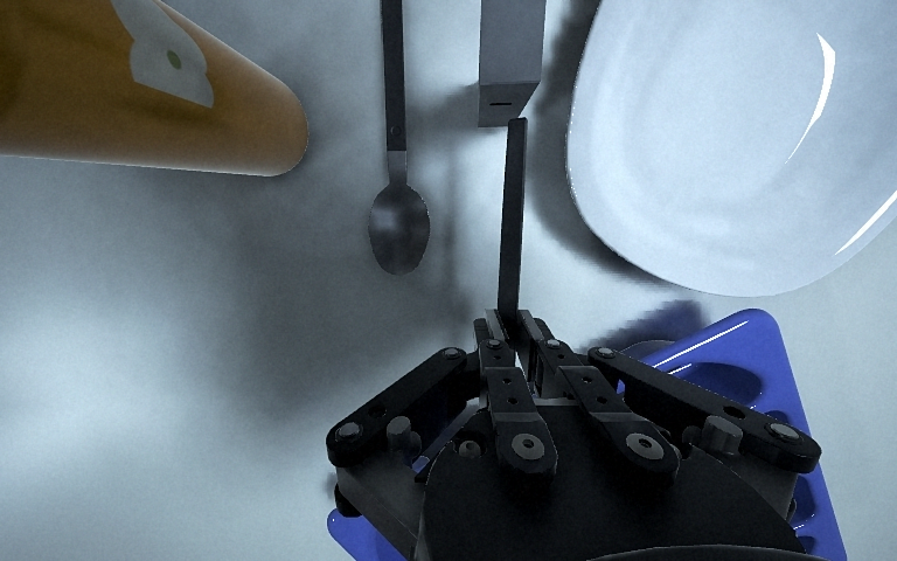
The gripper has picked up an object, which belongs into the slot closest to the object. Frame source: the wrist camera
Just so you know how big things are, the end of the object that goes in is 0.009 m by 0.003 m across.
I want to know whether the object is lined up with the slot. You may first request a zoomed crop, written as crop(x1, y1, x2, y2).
crop(450, 50, 570, 170)
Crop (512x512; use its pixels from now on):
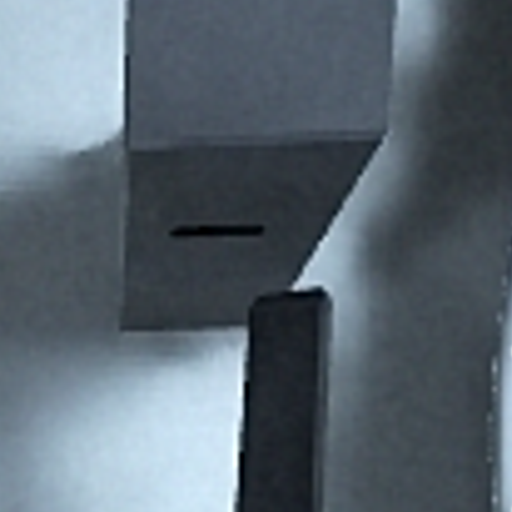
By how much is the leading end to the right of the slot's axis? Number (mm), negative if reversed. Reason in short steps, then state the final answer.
Leading end at (291, 291), slot at (218, 231)
Gap along the axis ≈ 6.7 mm
Pushed straight in, it lands at (295, 219)
Its miss has a component of 76.1 px to the right
Scale that way ≈ 9.61 px/mm
Offset = 76.1 / 9.61 = 7.9 mm
Final answer: +7.9
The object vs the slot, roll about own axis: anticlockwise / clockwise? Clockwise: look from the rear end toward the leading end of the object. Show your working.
Across its leading end, its midline runs from (253, 296) to (330, 286)
Matched to the slot, that would run from (251, 292) to (331, 290)
So it's rolled about 28° anticlockwise
Final answer: anticlockwise
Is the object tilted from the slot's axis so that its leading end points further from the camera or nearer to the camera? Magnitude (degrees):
further, 1 degree
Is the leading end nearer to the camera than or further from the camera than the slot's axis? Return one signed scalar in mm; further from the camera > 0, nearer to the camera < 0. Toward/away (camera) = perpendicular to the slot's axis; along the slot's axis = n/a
-2.9
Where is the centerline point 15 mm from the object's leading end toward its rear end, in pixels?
(282, 445)
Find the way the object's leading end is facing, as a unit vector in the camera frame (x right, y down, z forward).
[0.00, -0.96, -0.28]
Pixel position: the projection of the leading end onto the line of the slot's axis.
(216, 301)
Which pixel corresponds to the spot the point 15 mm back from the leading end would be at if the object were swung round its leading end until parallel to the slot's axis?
(283, 445)
